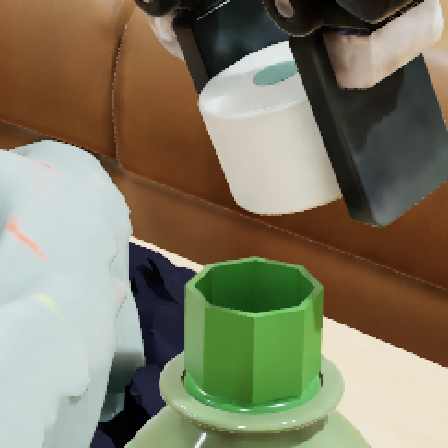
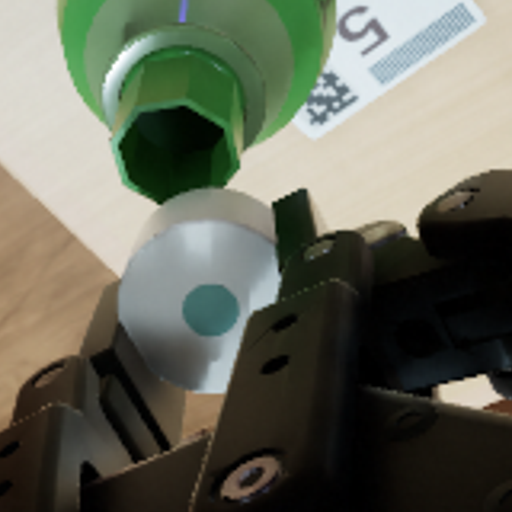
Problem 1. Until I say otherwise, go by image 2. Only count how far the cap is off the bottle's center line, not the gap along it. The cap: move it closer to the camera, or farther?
Closer
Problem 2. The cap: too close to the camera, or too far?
Too far
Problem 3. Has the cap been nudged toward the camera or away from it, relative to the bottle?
Away from it
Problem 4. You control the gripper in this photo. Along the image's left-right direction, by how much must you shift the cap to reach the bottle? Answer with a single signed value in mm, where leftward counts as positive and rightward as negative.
+9.5 mm
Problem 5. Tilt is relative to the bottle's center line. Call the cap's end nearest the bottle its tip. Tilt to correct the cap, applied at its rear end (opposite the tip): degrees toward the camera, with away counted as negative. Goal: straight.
-20.5°
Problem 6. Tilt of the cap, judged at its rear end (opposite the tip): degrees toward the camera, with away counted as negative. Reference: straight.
20.5°
